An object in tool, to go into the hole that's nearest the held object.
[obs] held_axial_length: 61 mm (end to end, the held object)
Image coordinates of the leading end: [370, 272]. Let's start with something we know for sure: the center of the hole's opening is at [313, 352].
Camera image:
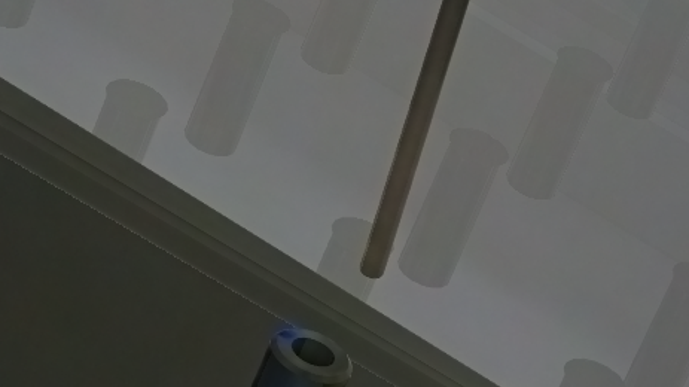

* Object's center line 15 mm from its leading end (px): [421, 109]
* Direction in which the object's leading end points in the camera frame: [-0.26, 0.85, 0.46]
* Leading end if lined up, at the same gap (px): [344, 281]
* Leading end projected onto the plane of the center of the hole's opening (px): [339, 343]
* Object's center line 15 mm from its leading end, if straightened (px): [437, 120]
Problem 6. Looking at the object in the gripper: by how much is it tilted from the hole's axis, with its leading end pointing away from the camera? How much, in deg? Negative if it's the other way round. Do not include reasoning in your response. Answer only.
-2.9
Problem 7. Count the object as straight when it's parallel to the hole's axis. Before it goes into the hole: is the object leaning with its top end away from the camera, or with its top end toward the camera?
away
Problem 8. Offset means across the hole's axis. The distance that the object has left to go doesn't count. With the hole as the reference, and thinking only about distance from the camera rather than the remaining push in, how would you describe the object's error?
Further from the camera than the target
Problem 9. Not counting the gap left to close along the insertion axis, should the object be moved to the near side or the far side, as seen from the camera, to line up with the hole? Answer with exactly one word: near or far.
near
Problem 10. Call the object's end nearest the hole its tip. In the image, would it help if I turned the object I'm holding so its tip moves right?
No
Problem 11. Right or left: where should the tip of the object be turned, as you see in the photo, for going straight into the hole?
left
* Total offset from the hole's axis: 3.2 mm
